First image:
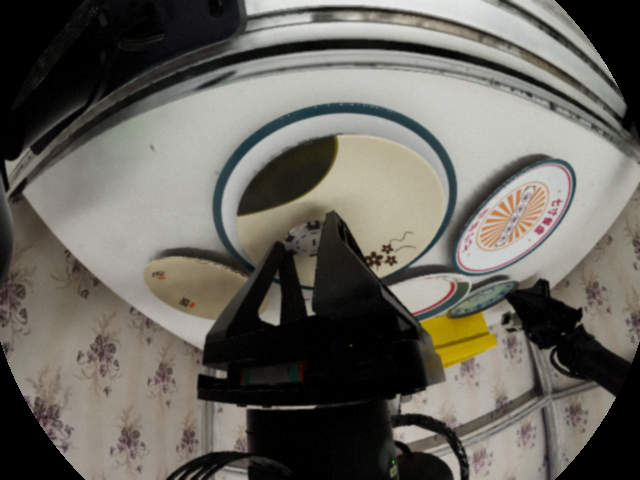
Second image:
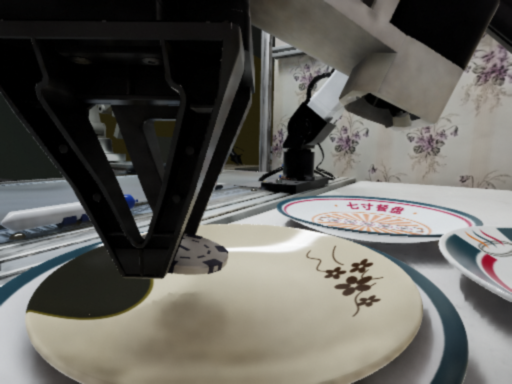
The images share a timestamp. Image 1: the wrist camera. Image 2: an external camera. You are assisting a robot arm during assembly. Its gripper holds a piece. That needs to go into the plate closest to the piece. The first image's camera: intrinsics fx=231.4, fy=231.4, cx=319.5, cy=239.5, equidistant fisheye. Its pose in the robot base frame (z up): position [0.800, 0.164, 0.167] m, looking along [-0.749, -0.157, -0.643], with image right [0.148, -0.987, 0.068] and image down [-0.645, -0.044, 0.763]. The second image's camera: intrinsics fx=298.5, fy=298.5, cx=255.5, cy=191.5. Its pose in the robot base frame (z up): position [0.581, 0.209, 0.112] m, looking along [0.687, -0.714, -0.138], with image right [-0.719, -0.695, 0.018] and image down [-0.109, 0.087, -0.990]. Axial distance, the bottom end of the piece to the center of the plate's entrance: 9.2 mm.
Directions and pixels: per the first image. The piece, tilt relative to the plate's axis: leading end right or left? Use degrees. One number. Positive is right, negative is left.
-6
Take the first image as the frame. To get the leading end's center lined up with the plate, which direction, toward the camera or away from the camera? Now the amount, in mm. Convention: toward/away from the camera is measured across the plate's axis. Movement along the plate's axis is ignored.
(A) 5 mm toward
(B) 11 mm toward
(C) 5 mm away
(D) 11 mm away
D
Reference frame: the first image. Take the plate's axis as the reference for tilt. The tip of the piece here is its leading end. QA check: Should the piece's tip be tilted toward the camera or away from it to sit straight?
The tip should be tilted 9° away from the camera.
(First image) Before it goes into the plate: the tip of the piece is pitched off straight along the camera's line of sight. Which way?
Toward the lens
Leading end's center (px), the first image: [313, 238]
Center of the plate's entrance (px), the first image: [345, 235]
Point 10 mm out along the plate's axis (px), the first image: [347, 245]
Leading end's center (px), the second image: [181, 254]
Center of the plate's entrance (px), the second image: [233, 263]
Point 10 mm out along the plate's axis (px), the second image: [233, 243]
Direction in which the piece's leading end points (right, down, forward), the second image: [-0.20, 0.97, 0.13]
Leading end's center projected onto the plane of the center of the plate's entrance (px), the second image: [181, 275]
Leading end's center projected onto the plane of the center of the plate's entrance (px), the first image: [312, 228]
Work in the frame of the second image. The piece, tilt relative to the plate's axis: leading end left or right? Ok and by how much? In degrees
11° left
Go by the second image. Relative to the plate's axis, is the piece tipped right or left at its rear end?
Right
